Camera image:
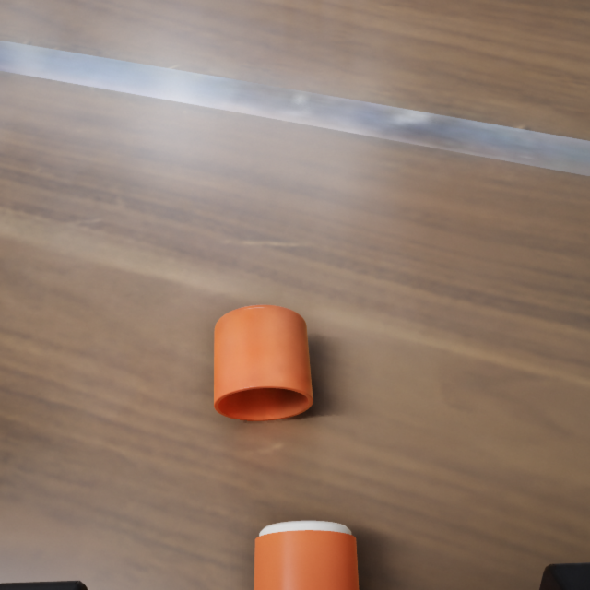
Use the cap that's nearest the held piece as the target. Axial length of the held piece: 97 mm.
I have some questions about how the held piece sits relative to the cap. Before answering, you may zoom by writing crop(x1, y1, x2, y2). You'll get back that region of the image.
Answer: crop(130, 230, 490, 590)
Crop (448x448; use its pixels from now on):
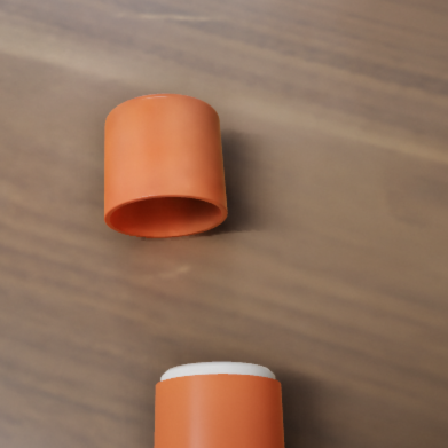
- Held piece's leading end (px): [217, 372]
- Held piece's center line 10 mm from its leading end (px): [218, 427]
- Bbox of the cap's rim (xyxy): [109, 197, 222, 236]
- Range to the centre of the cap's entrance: 17.2 cm
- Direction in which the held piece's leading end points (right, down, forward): [-0.01, -0.85, 0.52]
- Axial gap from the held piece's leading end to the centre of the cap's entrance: 33.2 mm
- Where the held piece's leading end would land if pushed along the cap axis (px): [207, 214]

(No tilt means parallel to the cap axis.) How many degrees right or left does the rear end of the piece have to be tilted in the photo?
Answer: 3° right.

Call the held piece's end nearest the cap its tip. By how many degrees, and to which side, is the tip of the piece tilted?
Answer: 3° to the right

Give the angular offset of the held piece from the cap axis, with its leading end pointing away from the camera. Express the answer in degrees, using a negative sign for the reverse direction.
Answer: 1
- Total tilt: 3 degrees
